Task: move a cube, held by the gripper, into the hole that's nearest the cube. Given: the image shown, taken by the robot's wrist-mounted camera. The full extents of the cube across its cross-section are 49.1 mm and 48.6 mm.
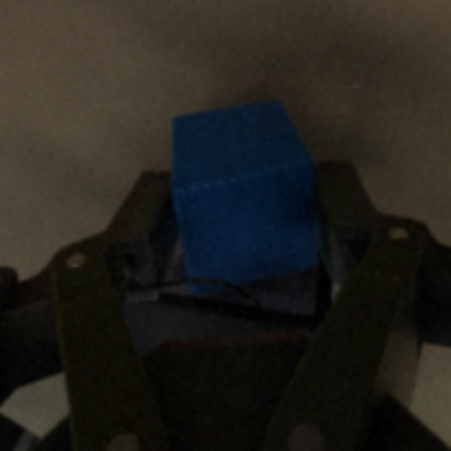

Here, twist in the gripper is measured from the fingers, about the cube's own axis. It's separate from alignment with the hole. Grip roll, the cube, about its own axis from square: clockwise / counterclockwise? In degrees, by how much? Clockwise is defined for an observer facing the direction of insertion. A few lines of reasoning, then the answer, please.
Across its leading end, its midline runs from (188, 246) to (300, 221)
Square in the fingers, that would run from (189, 237) to (302, 229)
So it's rolled about 10° counterclockwise
Answer: counterclockwise, 10 deg

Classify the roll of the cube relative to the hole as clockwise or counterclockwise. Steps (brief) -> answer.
Across its leading end, its midline runs from (188, 246) to (300, 221)
Matched to the hole, that would run from (192, 227) to (302, 239)
So it's rolled about 23° counterclockwise
Answer: counterclockwise

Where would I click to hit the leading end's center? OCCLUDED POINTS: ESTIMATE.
(245, 233)

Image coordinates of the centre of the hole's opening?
(247, 236)

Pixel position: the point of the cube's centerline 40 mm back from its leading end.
(237, 155)

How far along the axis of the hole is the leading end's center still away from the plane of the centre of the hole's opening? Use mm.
3.4 mm

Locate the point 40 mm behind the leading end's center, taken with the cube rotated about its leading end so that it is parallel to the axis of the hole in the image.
(239, 153)

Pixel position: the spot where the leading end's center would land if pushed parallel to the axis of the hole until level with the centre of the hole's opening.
(246, 239)
